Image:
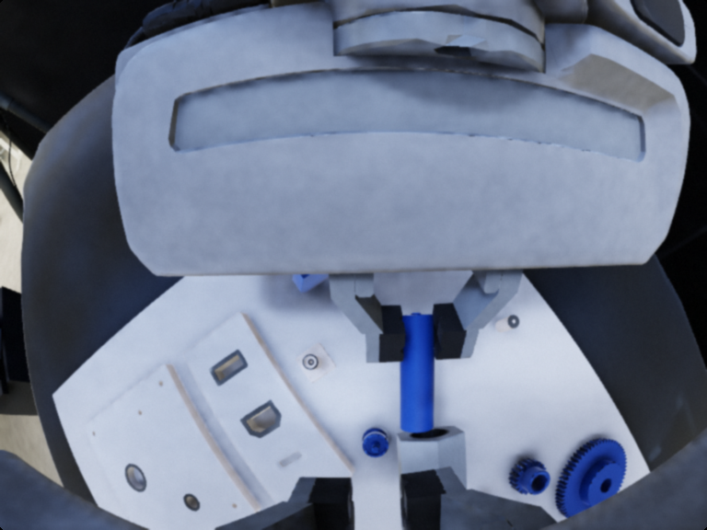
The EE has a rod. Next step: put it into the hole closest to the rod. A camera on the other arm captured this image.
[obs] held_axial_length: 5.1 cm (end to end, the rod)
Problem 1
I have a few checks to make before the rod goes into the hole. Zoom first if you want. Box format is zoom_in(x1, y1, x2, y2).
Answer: zoom_in(360, 310, 520, 470)
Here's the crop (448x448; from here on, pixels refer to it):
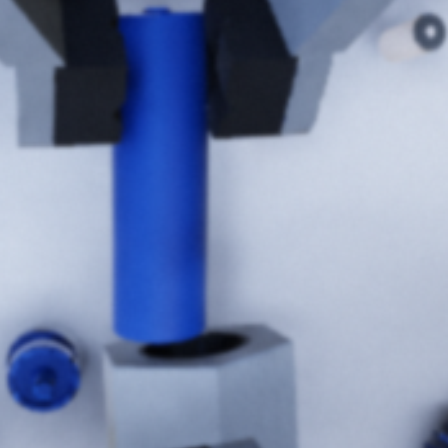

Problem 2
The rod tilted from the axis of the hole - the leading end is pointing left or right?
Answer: Left

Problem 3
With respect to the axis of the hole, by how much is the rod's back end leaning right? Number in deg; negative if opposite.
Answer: +5

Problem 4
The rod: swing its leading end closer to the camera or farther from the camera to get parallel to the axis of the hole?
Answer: Closer

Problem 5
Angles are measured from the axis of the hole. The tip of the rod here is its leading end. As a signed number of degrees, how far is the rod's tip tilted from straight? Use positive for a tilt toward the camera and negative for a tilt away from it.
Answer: -8°

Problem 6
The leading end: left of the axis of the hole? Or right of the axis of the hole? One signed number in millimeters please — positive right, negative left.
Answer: -5

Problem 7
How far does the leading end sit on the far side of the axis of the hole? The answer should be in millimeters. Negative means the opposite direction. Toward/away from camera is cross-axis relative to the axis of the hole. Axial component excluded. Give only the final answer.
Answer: -5

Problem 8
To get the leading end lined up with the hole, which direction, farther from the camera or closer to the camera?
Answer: Farther
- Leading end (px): (158, 330)
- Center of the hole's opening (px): (194, 345)
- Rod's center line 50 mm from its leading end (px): (158, 11)
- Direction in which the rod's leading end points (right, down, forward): [0.01, 0.98, -0.18]
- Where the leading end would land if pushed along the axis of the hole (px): (160, 354)
